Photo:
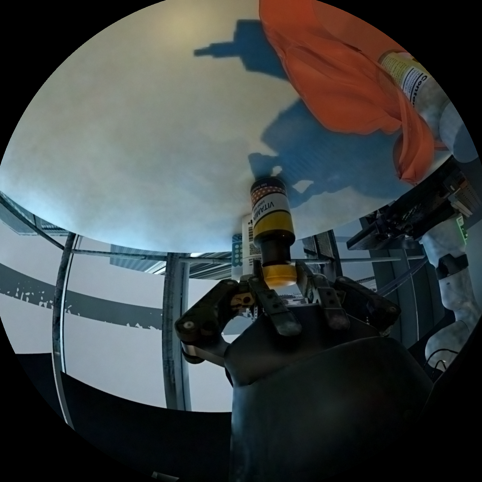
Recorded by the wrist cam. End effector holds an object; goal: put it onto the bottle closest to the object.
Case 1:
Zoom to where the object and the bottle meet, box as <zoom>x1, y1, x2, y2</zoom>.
<zoom>210, 230, 310, 330</zoom>
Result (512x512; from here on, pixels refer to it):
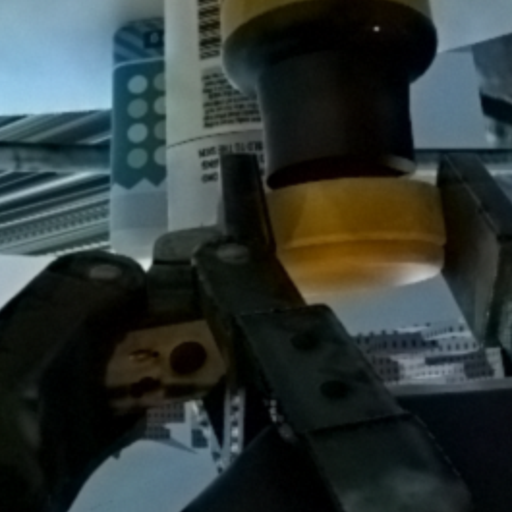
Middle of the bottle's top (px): (341, 177)
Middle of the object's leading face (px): (341, 204)
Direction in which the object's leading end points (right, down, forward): [-0.02, -0.92, 0.40]
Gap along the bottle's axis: 7.2 mm
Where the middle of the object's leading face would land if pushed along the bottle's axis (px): (338, 169)
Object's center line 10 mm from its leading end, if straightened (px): (344, 254)

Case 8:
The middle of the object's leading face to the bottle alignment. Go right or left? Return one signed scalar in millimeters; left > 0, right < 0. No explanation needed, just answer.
-0.5

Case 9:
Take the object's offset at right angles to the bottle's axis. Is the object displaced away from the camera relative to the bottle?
No

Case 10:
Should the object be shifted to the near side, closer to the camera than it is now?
No
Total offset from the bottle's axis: 6.2 mm
